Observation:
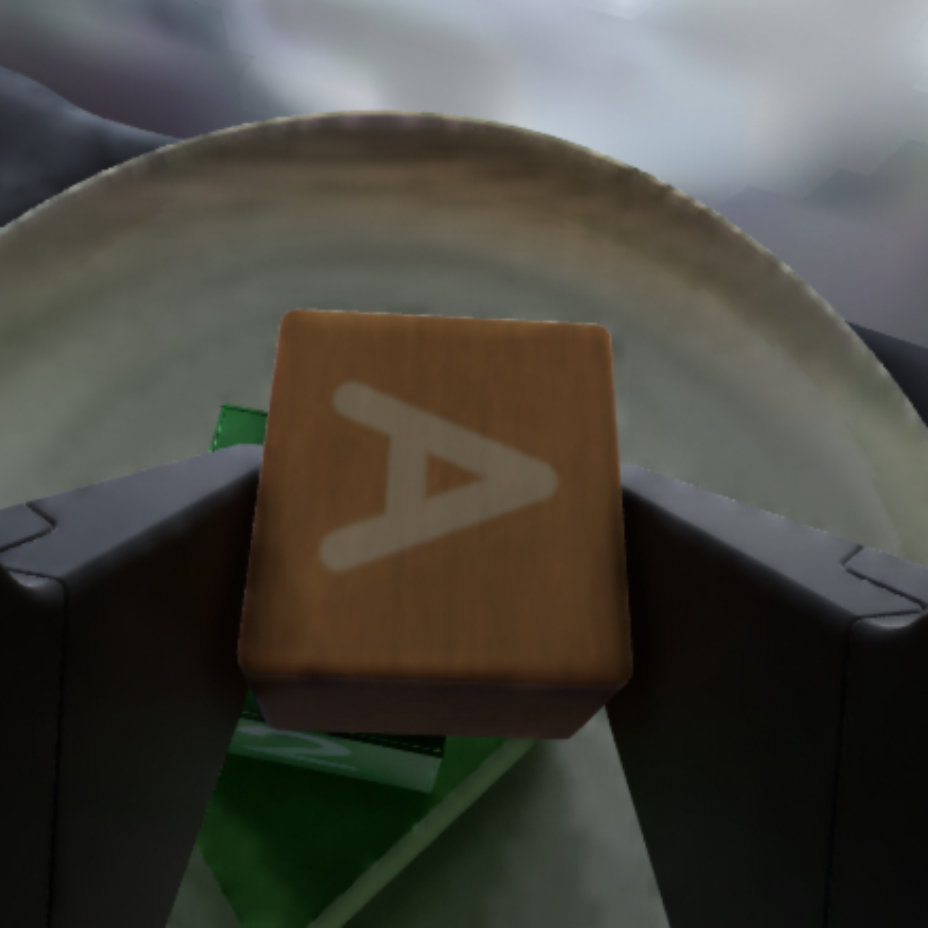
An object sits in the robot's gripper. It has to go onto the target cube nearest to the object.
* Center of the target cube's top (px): (323, 565)
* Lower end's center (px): (426, 573)
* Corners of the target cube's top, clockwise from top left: (222, 402), (490, 450), (443, 760), (129, 698)
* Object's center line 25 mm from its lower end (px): (440, 492)
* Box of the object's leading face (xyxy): [263, 427, 576, 742]

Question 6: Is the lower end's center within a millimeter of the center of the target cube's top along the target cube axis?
No
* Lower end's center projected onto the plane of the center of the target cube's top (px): (424, 588)
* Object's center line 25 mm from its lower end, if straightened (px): (438, 487)

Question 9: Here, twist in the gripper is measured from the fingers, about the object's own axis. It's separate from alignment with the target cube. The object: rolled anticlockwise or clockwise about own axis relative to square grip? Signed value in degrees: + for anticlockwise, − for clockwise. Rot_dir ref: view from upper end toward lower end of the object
1

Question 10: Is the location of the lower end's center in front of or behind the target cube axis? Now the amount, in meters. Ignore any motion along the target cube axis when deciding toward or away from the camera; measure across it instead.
In front, 0.0025 m

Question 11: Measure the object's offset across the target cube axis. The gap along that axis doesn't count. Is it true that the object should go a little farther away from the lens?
Yes

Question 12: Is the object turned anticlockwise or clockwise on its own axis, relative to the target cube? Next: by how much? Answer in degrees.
Anticlockwise, 8°

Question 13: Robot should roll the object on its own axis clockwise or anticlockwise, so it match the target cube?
clockwise
